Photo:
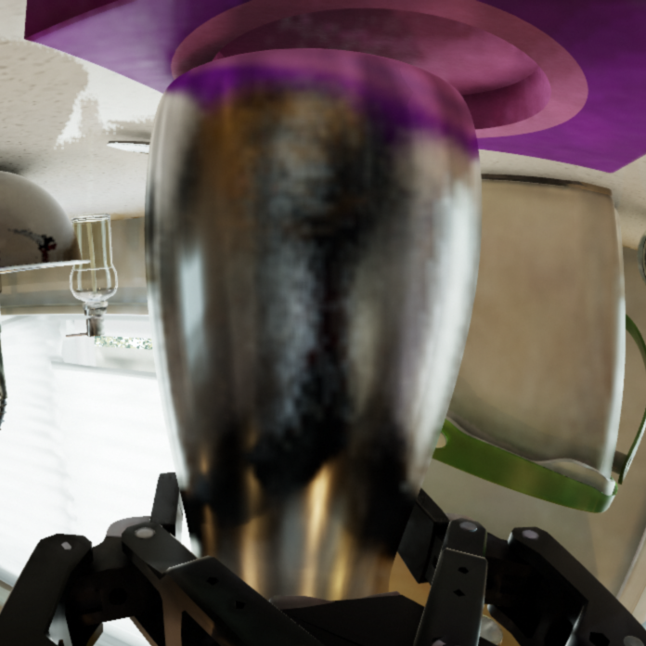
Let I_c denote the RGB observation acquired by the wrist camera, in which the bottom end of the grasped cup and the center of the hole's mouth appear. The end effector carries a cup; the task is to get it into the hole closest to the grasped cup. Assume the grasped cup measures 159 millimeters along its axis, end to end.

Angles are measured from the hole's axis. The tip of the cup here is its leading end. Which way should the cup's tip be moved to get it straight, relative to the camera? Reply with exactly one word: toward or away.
away
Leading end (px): [316, 95]
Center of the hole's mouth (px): [382, 86]
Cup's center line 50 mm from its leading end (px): [316, 277]
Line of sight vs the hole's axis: 69°
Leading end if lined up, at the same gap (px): [382, 98]
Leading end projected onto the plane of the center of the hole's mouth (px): [315, 83]
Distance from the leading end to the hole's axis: 17 mm
